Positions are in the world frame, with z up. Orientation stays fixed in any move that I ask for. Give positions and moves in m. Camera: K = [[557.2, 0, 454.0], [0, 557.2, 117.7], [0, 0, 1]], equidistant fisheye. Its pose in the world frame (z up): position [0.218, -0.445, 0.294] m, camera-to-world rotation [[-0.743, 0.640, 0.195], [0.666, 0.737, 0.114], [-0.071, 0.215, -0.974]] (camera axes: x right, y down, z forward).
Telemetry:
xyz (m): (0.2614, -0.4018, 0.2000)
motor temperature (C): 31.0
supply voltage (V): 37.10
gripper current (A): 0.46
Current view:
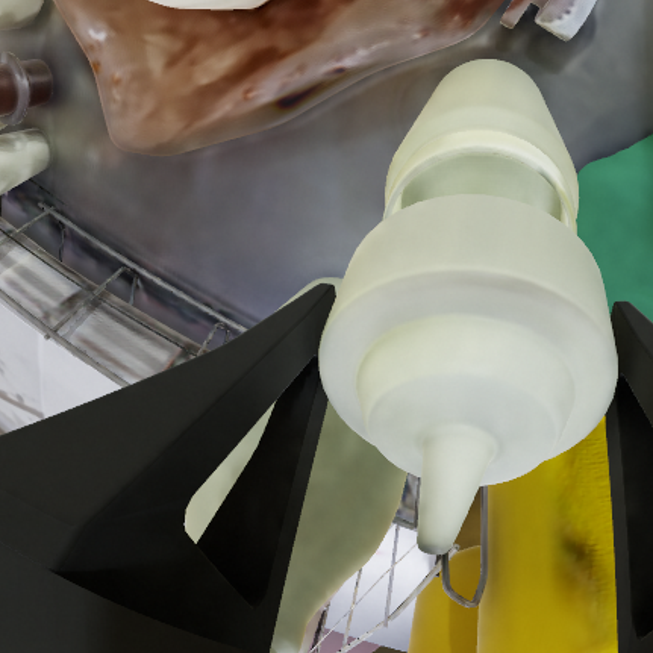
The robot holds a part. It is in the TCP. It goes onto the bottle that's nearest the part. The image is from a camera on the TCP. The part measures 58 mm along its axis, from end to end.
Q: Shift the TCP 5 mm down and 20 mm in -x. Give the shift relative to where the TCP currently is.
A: (-0.0200, 0.0000, -0.0050)
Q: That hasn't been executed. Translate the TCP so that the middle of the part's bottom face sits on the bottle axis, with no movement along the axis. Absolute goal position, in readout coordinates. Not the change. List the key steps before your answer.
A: Now at (0.2614, -0.4018, 0.2000)
Move by (-0.0020, -0.0019, 0.0000)
x: 0.2614 - 0.0020 = 0.2594
y: -0.4018 - 0.0019 = -0.4037
z: 0.2000 + 0.0000 = 0.2000
=> (0.2594, -0.4037, 0.2000)
